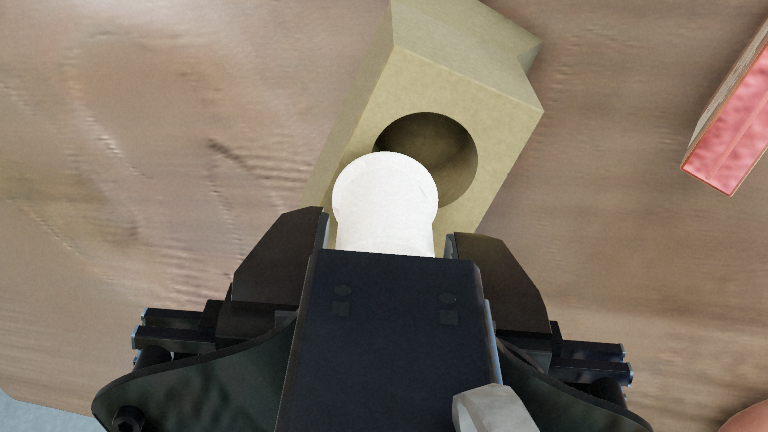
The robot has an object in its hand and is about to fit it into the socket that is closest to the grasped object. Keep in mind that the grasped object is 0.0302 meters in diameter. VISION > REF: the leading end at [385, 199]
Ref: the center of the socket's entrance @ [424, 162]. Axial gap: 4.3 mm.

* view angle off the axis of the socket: 24°
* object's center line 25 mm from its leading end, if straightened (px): [385, 242]
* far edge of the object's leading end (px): [388, 245]
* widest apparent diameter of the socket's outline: 108 px
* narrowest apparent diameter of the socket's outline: 98 px
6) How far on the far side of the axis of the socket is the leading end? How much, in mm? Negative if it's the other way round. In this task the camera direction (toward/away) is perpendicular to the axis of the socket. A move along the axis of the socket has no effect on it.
9
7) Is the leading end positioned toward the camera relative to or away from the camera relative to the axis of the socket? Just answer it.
away
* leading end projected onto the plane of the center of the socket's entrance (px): [384, 192]
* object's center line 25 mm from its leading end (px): [384, 243]
